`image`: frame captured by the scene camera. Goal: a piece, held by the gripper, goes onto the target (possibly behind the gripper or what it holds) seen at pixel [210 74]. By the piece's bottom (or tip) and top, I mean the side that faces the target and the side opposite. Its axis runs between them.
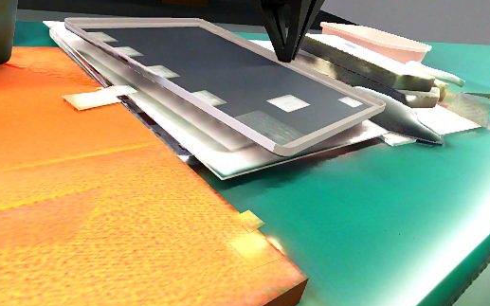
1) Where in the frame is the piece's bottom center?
(226, 70)
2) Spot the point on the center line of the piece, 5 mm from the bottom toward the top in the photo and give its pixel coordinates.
(227, 65)
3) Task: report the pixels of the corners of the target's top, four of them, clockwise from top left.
(42, 20), (203, 28), (391, 131), (225, 181)
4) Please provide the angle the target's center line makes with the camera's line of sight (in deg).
71.0
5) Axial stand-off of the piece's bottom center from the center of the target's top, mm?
15.6 mm
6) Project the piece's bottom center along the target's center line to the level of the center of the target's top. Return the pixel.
(223, 86)
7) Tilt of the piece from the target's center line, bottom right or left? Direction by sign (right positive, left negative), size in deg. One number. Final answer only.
0.3
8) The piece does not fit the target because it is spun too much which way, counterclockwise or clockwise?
counterclockwise
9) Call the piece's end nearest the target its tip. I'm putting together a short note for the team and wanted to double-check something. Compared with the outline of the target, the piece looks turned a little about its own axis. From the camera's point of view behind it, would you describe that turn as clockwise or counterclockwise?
Counterclockwise
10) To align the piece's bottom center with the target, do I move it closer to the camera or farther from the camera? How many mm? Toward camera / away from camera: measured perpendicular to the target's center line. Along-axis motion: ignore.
Unclear from this view: probably between 21.0 mm farther and 34.0 mm farther. I'd look again from closer, or from another side.
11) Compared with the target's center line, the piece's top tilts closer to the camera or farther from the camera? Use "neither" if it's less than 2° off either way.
neither
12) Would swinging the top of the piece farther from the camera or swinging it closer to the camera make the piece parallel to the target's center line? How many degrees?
0.6° farther
